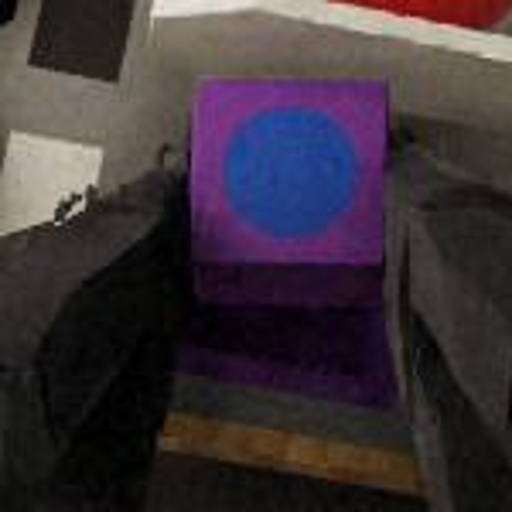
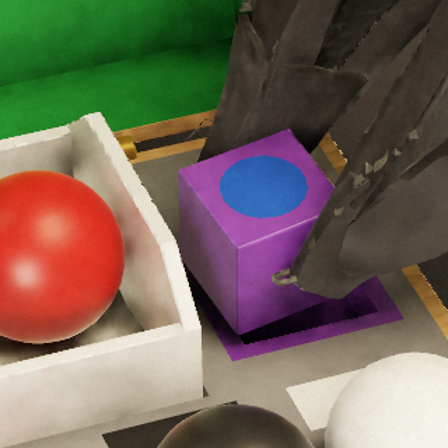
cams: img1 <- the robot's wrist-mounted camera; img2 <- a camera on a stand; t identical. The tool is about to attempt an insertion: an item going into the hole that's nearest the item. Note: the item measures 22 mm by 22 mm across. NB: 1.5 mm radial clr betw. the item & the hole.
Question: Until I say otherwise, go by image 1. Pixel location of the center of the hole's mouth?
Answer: [288, 264]
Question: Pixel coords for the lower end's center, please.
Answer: [291, 219]
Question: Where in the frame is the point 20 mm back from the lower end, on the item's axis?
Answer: [289, 174]
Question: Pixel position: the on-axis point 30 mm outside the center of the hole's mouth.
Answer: [323, 220]
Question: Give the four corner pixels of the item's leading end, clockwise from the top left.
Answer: [207, 133], [379, 137], [378, 308], [199, 303]
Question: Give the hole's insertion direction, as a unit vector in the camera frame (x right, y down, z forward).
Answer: [-0.11, 0.27, 0.96]
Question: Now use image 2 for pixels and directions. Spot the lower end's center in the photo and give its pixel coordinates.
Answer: [263, 275]
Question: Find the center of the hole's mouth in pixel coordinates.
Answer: [286, 287]
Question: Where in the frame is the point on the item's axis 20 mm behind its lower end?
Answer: [263, 194]
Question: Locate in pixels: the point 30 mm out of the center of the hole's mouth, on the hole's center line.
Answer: [285, 149]
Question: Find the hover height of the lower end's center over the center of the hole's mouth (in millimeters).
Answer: 4.8 mm
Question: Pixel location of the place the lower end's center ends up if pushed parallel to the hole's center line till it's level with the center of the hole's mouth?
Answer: [263, 296]
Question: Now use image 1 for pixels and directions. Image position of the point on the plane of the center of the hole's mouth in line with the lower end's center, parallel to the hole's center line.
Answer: [286, 226]
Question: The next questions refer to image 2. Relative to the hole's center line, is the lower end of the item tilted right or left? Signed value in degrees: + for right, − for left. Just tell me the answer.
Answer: -1
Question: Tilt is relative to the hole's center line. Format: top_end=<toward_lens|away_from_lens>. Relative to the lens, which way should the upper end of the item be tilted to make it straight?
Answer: top_end=away_from_lens
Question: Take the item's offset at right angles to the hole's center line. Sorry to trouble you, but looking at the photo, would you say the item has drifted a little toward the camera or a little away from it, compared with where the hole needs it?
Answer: toward
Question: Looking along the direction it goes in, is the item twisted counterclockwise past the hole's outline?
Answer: Yes.
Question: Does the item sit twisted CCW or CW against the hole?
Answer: It sits twisted 9° CCW.
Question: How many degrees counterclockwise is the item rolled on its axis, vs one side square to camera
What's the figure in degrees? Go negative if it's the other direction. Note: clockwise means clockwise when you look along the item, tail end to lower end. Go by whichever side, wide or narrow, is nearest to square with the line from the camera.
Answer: 29
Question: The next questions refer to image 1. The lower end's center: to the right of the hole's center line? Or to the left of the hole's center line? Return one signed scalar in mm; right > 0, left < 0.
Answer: -0.3
